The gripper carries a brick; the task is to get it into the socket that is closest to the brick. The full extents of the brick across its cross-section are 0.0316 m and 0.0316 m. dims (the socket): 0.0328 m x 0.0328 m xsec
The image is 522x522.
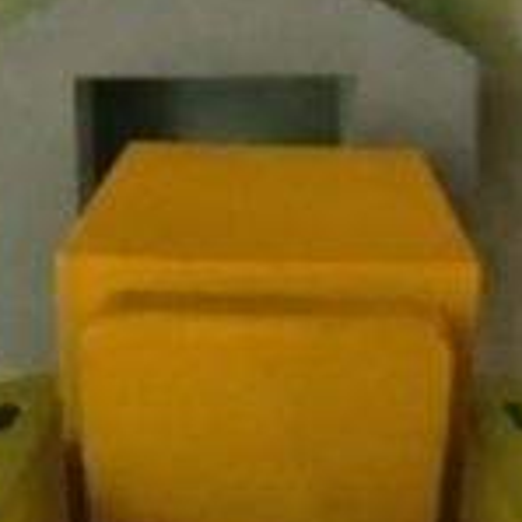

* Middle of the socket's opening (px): [217, 213]
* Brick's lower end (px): [271, 283]
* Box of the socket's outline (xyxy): [73, 73, 356, 341]
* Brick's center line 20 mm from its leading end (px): [268, 356]
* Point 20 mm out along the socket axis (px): [216, 266]
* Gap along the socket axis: 8.3 mm
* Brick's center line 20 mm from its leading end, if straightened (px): [280, 353]
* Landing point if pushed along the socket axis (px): [268, 260]
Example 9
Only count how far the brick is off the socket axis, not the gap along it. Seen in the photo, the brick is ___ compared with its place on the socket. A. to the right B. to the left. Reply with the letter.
A
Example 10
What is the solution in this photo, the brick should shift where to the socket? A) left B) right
A
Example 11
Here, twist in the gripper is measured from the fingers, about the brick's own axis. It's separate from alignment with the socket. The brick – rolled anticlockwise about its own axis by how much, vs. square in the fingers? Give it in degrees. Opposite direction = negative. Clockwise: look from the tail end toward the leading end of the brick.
-1
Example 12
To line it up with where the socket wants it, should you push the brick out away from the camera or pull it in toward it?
Pull in
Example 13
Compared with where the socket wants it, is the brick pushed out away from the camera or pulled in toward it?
Pushed out
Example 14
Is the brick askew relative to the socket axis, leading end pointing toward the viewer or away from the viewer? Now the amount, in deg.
1° toward
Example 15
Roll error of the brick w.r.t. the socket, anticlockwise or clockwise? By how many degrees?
2° clockwise
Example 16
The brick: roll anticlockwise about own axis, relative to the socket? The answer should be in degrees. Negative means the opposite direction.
-2
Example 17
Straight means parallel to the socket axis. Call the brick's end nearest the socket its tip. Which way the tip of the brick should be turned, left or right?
It should be turned to the left.
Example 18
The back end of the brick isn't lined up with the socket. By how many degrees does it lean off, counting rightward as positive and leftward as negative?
-3°
